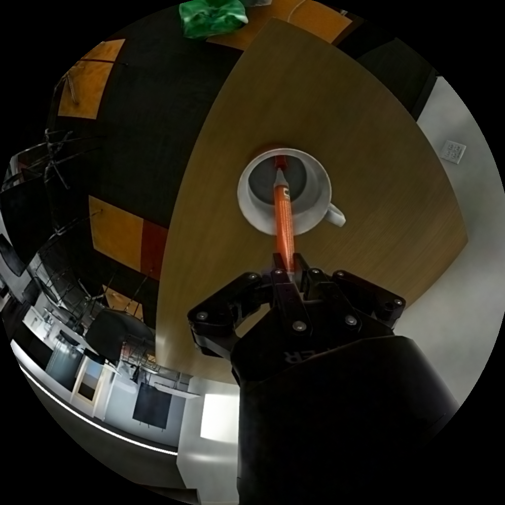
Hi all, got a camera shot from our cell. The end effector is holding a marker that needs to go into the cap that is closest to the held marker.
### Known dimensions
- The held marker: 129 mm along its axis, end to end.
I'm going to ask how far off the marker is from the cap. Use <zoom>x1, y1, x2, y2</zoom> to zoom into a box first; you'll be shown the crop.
<zoom>240, 130, 340, 230</zoom>
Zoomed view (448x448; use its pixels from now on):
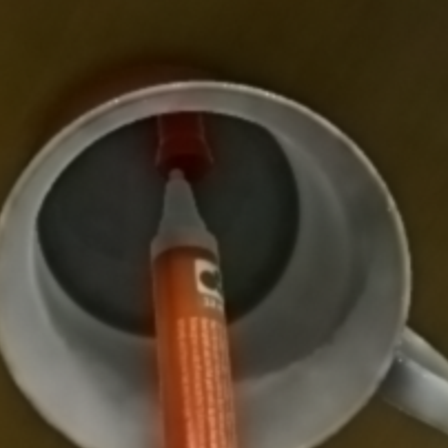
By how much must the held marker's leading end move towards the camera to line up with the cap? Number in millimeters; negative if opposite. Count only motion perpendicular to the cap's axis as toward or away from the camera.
-6.2
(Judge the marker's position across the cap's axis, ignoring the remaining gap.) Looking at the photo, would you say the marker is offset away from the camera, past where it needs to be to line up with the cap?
No
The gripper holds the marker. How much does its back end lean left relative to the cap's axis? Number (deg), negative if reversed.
-1
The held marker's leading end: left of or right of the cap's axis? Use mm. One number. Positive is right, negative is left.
-2.5
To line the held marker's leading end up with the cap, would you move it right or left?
right
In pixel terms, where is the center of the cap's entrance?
(185, 168)
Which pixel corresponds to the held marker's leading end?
(176, 171)
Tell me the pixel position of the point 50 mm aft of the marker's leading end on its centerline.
(191, 333)
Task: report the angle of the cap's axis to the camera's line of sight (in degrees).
50 degrees
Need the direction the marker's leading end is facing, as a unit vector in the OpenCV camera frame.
[0.00, -0.97, 0.24]
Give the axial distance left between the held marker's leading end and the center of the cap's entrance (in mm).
6.2 mm
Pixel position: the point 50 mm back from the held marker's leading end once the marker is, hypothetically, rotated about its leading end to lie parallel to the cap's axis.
(189, 334)
